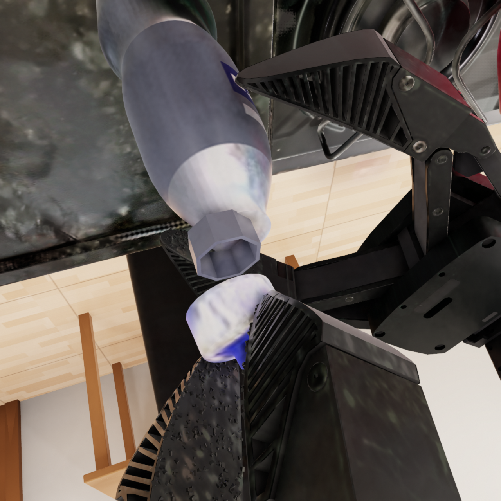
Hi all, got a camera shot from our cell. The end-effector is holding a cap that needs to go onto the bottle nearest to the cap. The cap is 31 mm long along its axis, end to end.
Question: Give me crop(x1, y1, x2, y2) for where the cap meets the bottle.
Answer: crop(140, 220, 300, 380)
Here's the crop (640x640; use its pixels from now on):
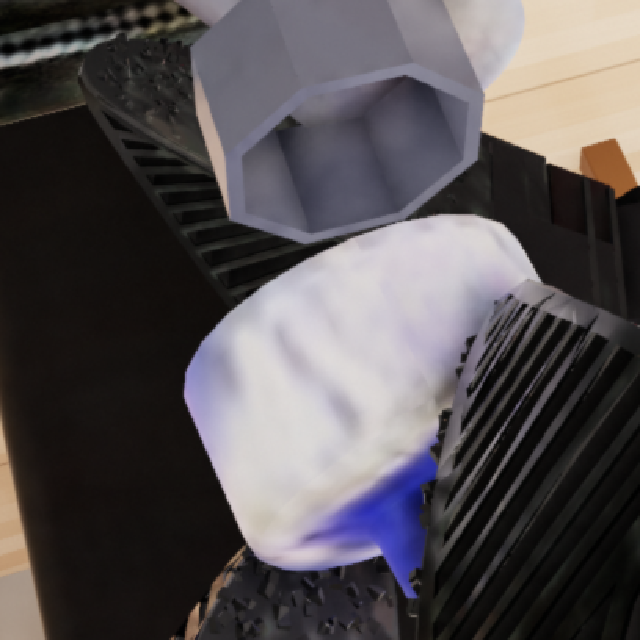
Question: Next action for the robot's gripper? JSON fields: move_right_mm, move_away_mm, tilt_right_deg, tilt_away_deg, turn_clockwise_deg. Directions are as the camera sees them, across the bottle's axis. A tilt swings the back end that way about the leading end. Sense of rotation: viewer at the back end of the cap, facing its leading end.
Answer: {"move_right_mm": 5.0, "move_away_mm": -0.2, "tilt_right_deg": -6, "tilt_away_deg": -6, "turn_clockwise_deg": 0}
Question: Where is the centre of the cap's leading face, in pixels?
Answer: (352, 319)
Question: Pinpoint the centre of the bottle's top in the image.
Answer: (357, 157)
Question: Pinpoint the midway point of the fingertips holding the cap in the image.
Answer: (401, 359)
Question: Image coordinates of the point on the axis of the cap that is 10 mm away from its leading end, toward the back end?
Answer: (404, 423)
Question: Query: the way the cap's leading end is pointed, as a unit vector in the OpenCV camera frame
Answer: [-0.43, -0.78, 0.46]
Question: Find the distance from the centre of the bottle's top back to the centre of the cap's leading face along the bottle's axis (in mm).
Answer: 15
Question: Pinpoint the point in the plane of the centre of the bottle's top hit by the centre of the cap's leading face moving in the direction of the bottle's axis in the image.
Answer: (303, 178)
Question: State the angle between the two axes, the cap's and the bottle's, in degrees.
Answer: 8.9
